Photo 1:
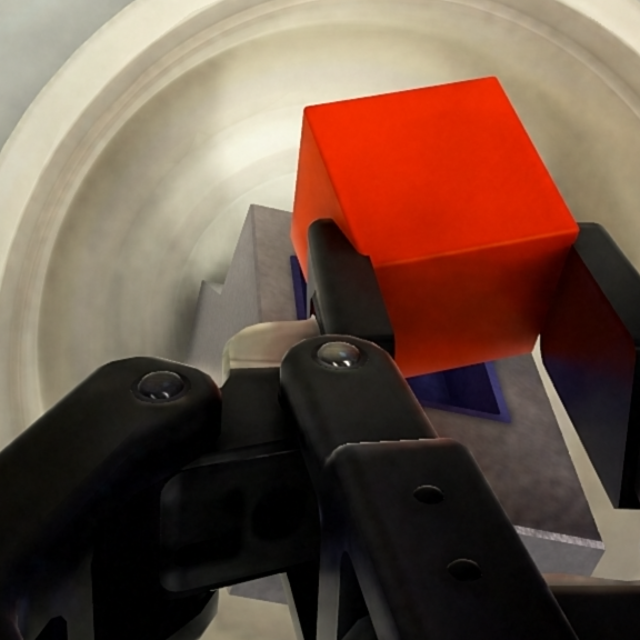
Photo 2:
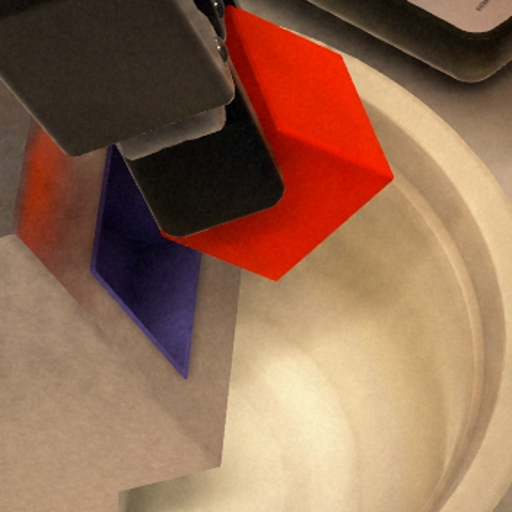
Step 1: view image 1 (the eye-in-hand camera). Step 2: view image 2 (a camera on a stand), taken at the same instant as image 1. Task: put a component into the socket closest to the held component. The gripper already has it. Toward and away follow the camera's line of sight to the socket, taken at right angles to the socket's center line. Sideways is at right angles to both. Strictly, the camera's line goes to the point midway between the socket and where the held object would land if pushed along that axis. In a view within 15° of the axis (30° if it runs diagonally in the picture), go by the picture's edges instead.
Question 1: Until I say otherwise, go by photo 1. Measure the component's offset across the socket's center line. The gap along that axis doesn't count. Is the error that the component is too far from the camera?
No

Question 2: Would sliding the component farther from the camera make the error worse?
No

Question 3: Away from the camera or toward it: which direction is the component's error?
Toward the camera.

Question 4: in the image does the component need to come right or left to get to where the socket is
right

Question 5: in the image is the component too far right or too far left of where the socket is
too far left

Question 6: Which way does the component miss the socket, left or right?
left

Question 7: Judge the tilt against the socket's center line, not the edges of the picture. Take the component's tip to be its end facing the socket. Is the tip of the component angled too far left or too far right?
Too far right

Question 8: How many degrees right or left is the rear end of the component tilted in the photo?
7° left.

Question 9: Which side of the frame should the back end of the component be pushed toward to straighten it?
Right

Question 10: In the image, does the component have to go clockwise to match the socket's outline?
Yes.

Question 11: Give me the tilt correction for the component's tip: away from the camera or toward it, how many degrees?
Toward the camera, 22°

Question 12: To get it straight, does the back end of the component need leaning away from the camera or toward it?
Away from the camera

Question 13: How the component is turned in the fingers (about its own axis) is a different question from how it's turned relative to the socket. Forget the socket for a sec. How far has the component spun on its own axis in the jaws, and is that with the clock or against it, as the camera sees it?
13 degrees against the clock

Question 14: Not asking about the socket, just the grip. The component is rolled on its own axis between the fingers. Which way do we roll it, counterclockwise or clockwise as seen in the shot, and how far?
Clockwise, 13°

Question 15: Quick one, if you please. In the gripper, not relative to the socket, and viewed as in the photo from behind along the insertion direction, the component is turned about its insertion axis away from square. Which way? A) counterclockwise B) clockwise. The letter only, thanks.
A
